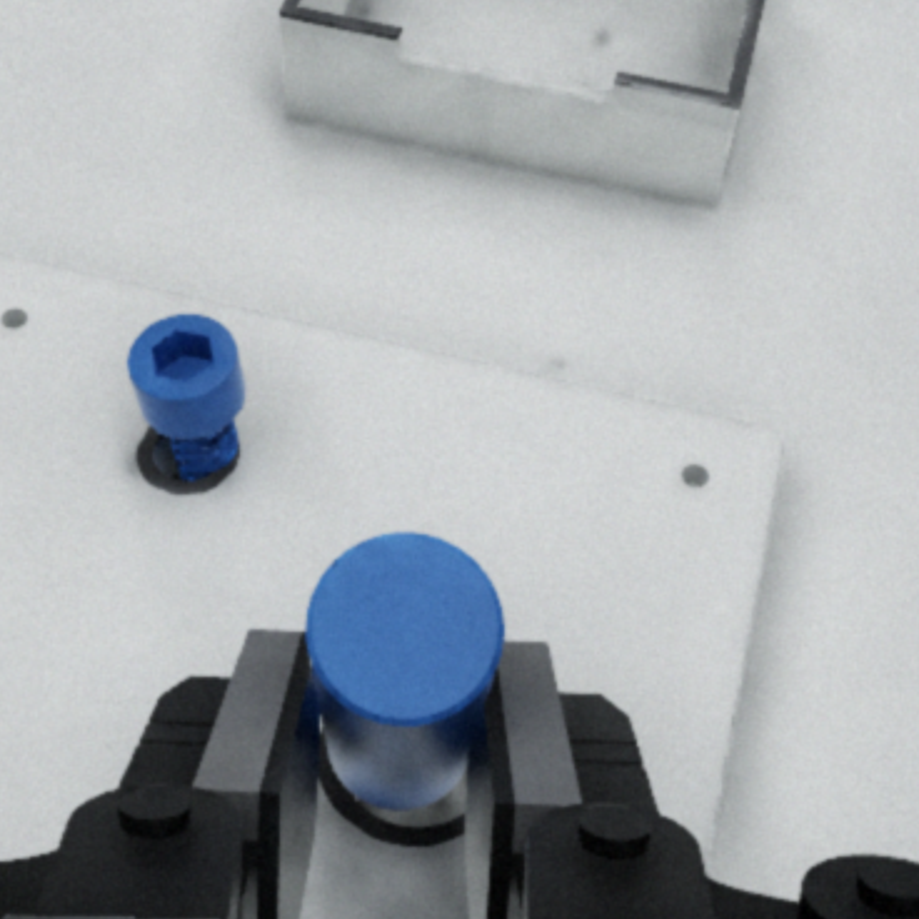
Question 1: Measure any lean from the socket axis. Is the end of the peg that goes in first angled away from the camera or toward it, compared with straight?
away

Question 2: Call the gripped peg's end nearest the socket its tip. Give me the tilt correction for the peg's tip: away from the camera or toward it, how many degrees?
Toward the camera, 15°

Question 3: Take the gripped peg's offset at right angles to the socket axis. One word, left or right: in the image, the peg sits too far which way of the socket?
left
